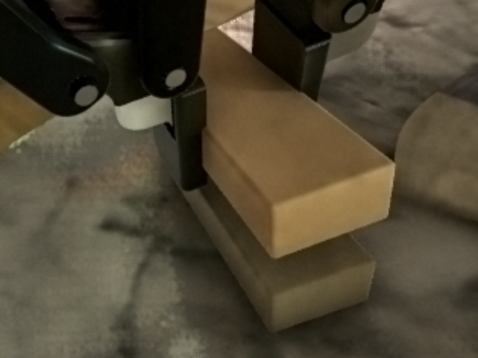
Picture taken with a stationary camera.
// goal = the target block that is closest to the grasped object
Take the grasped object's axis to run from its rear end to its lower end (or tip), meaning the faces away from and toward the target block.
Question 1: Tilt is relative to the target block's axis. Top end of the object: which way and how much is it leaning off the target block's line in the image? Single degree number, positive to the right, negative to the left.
-2.9°
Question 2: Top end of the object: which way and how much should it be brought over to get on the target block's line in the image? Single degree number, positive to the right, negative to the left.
2.9°
